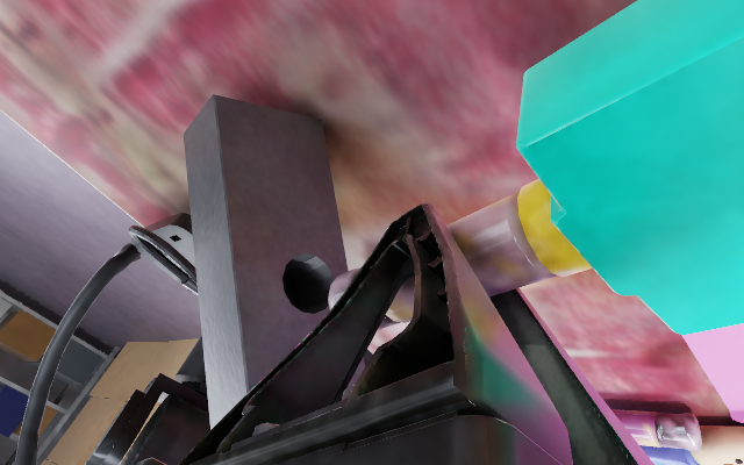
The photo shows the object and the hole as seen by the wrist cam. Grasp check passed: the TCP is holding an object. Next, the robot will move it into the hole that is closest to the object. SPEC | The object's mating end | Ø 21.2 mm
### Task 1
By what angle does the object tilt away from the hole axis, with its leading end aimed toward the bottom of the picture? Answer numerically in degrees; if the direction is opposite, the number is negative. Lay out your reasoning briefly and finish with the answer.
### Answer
Leading end at (351, 305)
50 mm back along its center line: (480, 255)
If it were straight, that would be at (479, 267)
The difference has a component of 10.9 px toward the top of the picture
At about 4.16 px/mm, that's 10.9 / 4.16 = 2.6 mm
Its back end leans asin(2.6 / 50) = 3° that way, so its leading end points toward the bottom of the picture
Answer: 3

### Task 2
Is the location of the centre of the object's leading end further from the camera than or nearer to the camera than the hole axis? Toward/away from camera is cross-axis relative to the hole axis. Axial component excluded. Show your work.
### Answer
Leading end at (351, 305), hole at (309, 283)
Gap along the axis ≈ 25.9 mm
Pushed straight in, it lands at (307, 318)
Its miss has a component of 12.7 px nearer to the camera
Scale that way ≈ 2.29 px/mm
Offset = 12.7 / 2.29 = 5.5 mm
Answer: nearer

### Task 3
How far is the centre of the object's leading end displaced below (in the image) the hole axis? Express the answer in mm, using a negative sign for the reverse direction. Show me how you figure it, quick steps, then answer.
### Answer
Leading end at (351, 305), hole at (309, 283)
Gap along the axis ≈ 25.9 mm
Pushed straight in, it lands at (307, 318)
Its miss has a component of 32.7 px toward the bottom of the picture
Scale that way ≈ 2.74 px/mm
Offset = 32.7 / 2.74 = 11.9 mm
Answer: 11.9

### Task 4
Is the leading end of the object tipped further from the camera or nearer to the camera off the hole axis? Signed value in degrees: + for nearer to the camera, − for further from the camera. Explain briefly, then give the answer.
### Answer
If it were straight, the object would be seen about 39° from end-on
It's seen about 42° from end-on
Its back end leans 42 - 39 = 3° further from the camera, so its leading end points nearer to the camera
Answer: 3
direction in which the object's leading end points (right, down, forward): [-0.66, 0.35, 0.66]
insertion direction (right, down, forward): [-0.64, 0.30, 0.71]
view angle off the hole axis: 35 degrees
